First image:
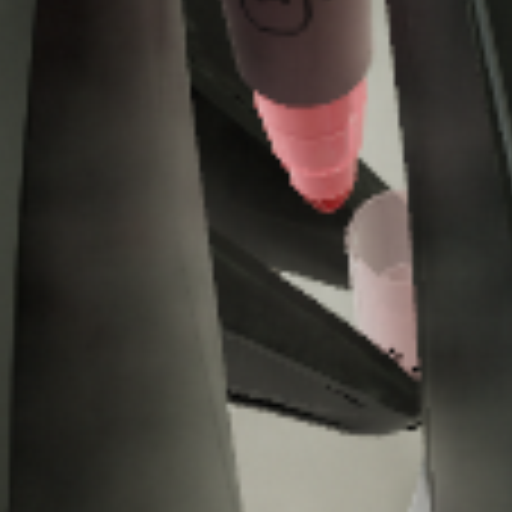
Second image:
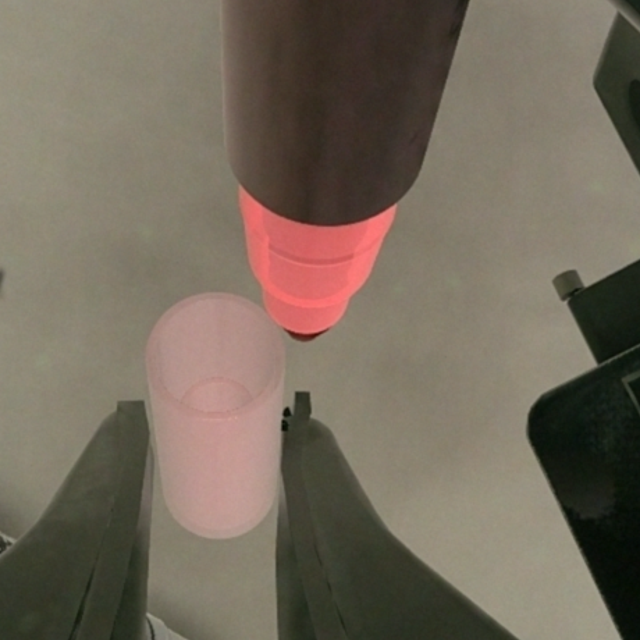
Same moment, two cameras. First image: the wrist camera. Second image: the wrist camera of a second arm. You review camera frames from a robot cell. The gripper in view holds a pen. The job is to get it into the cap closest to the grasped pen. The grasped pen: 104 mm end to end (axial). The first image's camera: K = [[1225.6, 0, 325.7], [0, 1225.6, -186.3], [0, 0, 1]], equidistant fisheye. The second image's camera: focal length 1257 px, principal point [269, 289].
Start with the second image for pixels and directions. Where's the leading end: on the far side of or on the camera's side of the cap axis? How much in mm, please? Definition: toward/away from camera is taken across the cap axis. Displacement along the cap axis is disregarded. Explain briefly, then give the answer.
The second image: leading end at [305, 330], cap at [215, 354]
The first image: leading end at [326, 205], cap at [402, 236]
Let g be the gap along the axis, d the offset away from the second image's camera, and s the offset to the right in the second image
s ≈ 7.2 mm
In the second image it looks 1.6 mm out along the axis: 0.38 g + 0.92 d - 0.08 s = 1.6
In the first image it looks 3.5 mm out along the axis: 0.44 g - 0.28 d - 0.85 s = 3.5
Solving: g = 18.5 mm, d = -5.3 mm
So: 5.3 mm to the camera's side
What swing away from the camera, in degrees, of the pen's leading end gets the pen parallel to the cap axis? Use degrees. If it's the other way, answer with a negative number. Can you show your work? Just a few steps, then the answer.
Leading end at [305, 330]
30 mm back along its center line: [335, 103]
If it were straight, that would be at [334, 105]
The difference has a component of 2.3 px away from the camera
At about 15.86 px/mm, that's 2.3 / 15.86 = 0.1 mm
Its back end leans asin(0.1 / 30) = 0° that way
So: 0
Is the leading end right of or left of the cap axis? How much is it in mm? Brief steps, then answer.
Leading end at [305, 330], cap at [215, 354]
Gap along the axis ≈ 18.5 mm
Pushed straight in, it lands at [294, 414]
Its miss has a component of 81.1 px right
Scale that way ≈ 11.26 px/mm
Offset = 81.1 / 11.26 = 7.2 mm
So: 7.2 mm right
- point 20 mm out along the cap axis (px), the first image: [398, 148]
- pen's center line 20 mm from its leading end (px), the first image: [309, 96]
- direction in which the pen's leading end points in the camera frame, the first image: [0.07, 0.72, 0.69]
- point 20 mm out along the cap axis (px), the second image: [212, 254]
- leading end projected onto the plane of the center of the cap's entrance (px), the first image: [339, 281]
